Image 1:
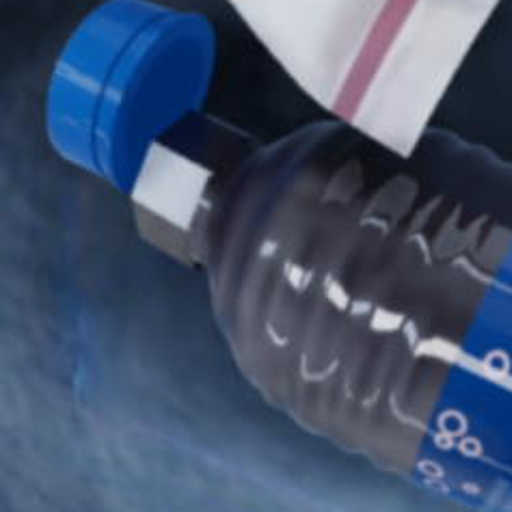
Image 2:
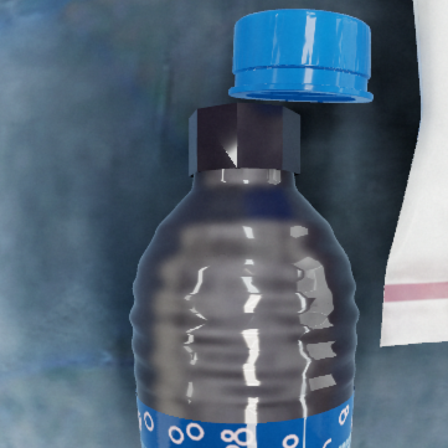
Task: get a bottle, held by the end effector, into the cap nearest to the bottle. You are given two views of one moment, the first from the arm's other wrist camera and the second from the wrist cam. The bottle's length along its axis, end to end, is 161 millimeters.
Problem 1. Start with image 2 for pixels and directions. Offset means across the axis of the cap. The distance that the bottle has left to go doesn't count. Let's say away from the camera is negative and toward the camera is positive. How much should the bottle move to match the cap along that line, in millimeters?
+3.3 mm
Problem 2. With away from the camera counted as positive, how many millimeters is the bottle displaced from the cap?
3.3 mm
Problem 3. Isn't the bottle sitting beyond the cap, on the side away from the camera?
Yes
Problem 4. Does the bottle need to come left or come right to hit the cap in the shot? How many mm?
Right, 13.0 mm
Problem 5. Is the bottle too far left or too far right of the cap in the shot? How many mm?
Left, 13.0 mm
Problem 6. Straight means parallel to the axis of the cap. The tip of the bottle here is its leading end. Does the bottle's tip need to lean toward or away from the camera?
It needs to lean toward the camera.
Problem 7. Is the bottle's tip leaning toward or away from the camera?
It's leaning away from the camera.
